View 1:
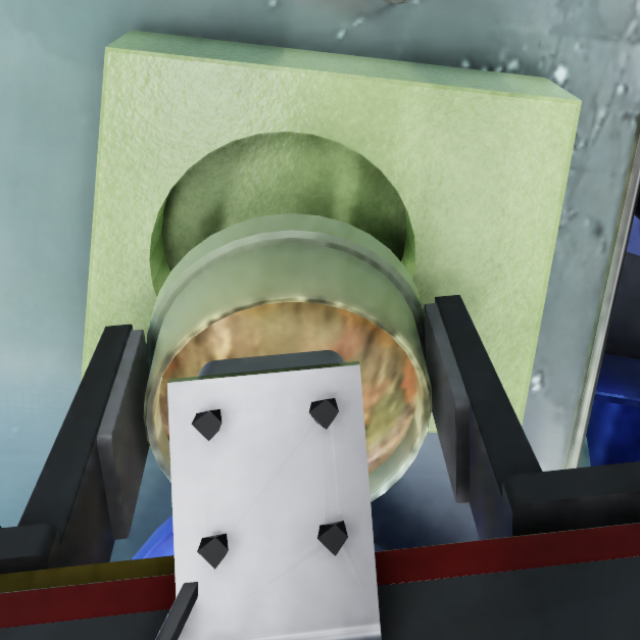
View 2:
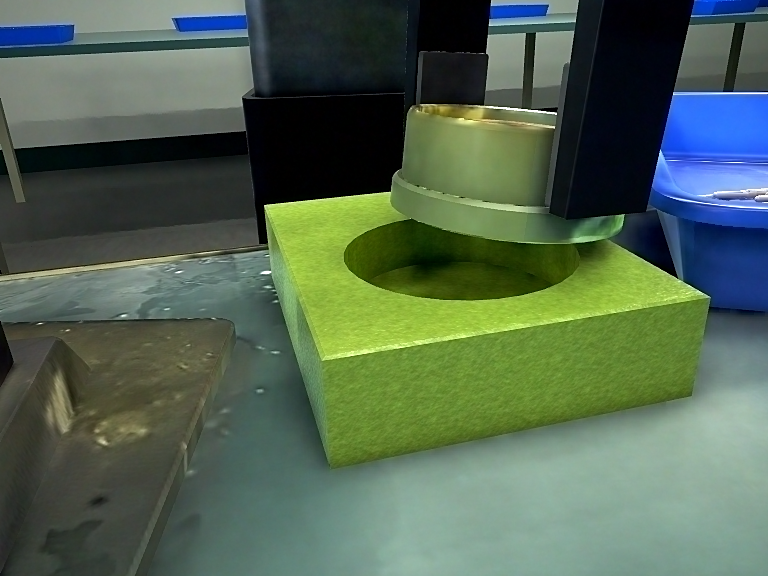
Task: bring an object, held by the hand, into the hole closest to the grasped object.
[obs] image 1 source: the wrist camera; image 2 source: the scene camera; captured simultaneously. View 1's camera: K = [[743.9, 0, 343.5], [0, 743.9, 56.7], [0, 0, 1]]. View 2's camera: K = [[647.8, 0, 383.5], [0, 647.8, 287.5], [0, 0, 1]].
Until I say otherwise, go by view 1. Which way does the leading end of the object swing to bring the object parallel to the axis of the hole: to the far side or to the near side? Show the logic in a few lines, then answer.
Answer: If it were straight, the object would be seen about 30° from end-on
It's seen about 38° from end-on
Its rear end leans 38 - 30 = 8° to the far side, so its leading end points to the near side
Answer: far side
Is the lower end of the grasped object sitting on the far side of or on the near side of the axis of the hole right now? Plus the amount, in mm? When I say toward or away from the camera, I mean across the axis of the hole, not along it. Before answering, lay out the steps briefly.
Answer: View 1: leading end at (289, 332), hole at (284, 259)
View 2: leading end at (502, 213), hole at (459, 250)
Let g be the gap along the axis, d the offset away from view 1's camera, and s the offset to the right in view 1
s ≈ 2.2 mm
In view 1 it looks 19.0 mm out along the axis: 0.43 g + 0.9 d - 0.01 s = 19.0
In view 2 it looks 12.2 mm out along the axis: 0.93 g + 0.16 d + 0.32 s = 12.2
Solving: g = 9.5 mm, d = 16.6 mm
Answer: far side, 16.6 mm
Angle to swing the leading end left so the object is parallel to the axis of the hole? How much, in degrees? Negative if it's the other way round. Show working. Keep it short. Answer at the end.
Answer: Leading end at (289, 332)
10 mm back along its center line: (289, 357)
If it were straight, that would be at (288, 353)
The difference has a component of 1.1 px right
At about 3.86 px/mm, that's 1.1 / 3.86 = 0.3 mm
Its rear end leans asin(0.3 / 10) = 2° that way, so its leading end points left
Answer: -2
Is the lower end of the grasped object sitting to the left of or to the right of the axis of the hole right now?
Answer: right
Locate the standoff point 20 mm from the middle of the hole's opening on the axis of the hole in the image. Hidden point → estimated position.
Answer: (282, 294)
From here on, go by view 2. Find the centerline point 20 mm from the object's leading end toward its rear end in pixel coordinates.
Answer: (511, 152)
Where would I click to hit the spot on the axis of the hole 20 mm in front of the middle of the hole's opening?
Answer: (460, 190)
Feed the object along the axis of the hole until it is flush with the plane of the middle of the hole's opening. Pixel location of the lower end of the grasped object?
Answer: (501, 241)
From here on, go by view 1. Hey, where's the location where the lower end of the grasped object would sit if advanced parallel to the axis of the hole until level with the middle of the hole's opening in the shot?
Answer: (289, 314)
